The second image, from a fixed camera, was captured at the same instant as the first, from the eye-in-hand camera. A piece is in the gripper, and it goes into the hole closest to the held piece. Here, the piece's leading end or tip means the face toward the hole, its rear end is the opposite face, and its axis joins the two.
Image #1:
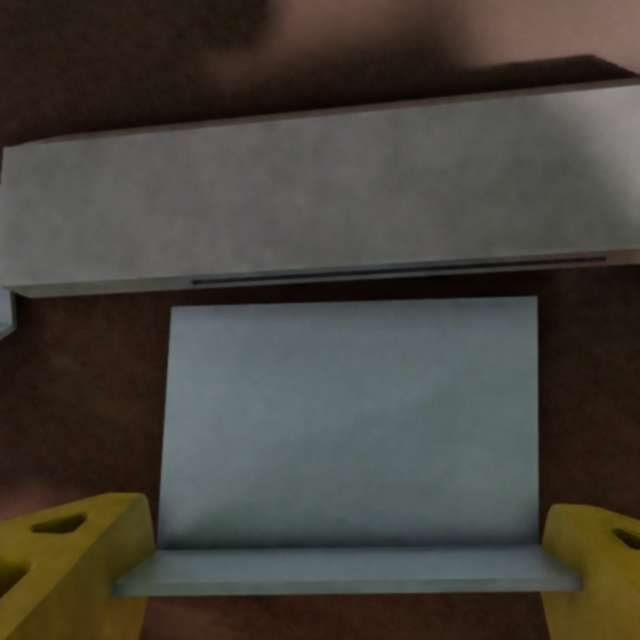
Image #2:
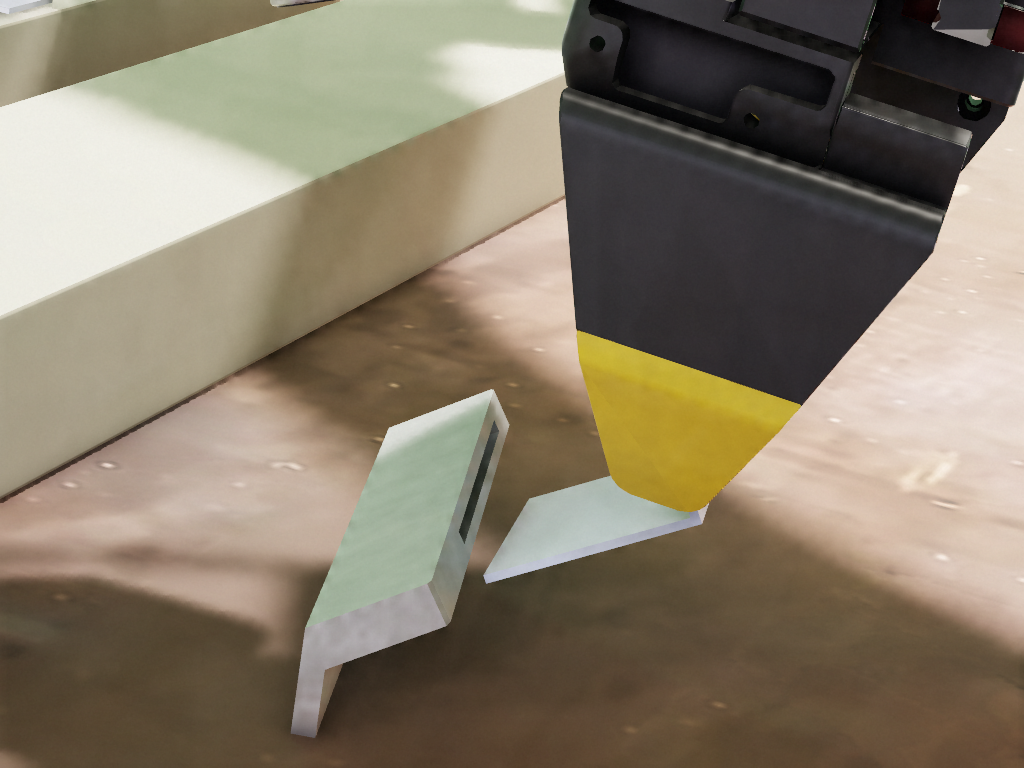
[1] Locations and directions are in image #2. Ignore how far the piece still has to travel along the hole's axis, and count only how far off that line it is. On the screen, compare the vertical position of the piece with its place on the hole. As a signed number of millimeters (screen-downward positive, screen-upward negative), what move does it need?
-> -11.6 mm

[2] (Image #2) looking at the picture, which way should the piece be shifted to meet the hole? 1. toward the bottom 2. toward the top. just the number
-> 2

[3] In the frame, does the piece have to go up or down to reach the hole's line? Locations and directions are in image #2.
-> It has to go up in the frame.

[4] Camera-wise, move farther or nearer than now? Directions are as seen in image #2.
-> Farther

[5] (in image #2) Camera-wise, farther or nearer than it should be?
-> Nearer

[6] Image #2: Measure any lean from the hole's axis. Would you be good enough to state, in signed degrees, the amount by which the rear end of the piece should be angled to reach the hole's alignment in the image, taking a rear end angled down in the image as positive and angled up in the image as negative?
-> -4°
